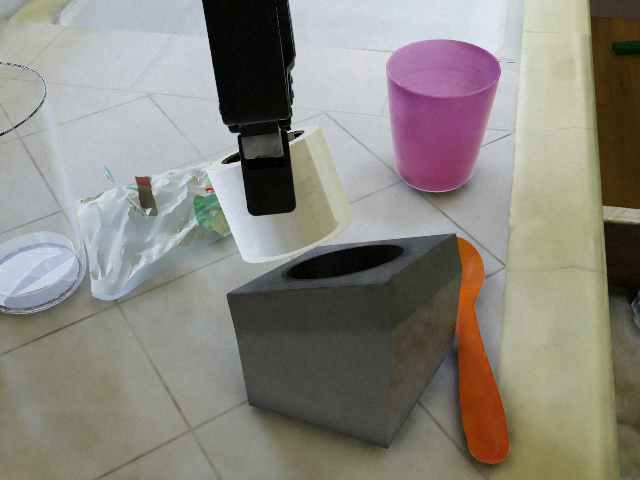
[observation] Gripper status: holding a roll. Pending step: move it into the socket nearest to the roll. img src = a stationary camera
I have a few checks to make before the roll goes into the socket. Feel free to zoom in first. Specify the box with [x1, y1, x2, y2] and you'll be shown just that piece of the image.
[180, 90, 530, 440]
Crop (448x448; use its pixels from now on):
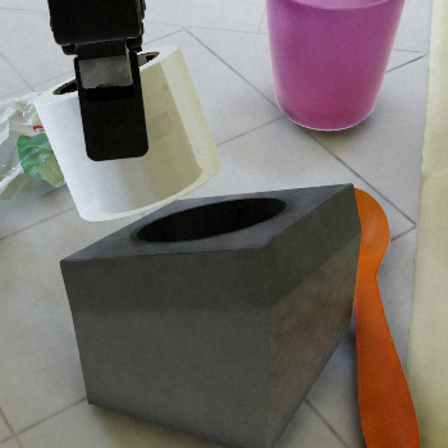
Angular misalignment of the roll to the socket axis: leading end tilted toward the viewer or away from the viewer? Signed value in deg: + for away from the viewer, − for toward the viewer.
5.6
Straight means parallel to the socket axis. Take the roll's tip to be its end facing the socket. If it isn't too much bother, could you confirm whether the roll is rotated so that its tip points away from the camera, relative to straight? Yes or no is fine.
Yes
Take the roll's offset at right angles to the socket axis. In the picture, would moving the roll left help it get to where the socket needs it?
No
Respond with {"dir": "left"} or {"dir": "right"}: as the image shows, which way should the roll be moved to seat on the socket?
{"dir": "right"}
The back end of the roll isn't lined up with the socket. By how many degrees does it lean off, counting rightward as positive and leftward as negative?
-8.3°
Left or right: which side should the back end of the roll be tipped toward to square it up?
Right
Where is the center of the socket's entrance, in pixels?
[211, 218]
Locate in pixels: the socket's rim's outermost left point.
[136, 235]
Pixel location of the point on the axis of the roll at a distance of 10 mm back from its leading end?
[141, 165]
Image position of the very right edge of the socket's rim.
[286, 202]
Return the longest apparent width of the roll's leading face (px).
150
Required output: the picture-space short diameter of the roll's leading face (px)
38
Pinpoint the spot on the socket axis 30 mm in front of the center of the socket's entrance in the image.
[195, 144]
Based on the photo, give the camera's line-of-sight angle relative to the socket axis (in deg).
78.0
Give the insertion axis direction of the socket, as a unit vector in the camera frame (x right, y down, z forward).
[0.21, 0.96, 0.17]
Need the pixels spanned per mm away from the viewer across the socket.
0.5
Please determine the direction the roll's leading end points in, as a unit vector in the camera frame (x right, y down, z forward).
[0.34, 0.90, 0.27]
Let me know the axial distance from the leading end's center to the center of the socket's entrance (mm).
16.6
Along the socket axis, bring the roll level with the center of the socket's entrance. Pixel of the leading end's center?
[160, 229]
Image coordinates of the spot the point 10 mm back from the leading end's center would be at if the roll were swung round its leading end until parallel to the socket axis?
[145, 163]
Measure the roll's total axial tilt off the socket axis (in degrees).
10.0
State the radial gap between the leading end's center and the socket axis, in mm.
20.4
